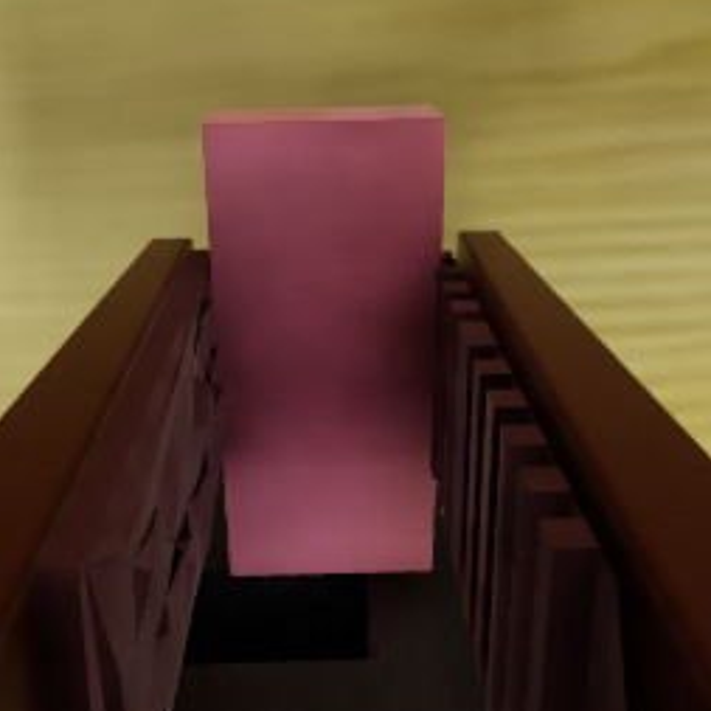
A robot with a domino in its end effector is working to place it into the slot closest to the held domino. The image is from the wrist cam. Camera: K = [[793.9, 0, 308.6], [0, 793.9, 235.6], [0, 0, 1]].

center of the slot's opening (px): (247, 612)
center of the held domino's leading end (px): (330, 549)
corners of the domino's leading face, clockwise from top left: (235, 528), (421, 523), (432, 572), (230, 577)
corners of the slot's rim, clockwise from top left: (131, 572), (368, 565), (380, 658), (106, 667)
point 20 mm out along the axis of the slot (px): (237, 432)
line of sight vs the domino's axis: 50°
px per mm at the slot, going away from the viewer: 7.8
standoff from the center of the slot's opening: 2.0 mm
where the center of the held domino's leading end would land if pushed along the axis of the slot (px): (330, 565)

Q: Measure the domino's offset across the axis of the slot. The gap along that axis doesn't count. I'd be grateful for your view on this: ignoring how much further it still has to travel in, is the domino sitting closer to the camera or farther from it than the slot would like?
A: farther

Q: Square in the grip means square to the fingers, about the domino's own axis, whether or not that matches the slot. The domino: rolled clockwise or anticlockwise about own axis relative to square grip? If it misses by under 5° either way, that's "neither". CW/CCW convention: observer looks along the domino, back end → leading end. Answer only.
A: neither

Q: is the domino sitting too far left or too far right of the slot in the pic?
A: too far right

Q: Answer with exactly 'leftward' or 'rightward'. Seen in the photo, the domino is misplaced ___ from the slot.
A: rightward

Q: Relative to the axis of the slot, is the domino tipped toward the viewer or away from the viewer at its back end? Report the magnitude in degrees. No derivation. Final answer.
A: 0°

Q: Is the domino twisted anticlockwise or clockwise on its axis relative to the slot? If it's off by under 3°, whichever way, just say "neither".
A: neither
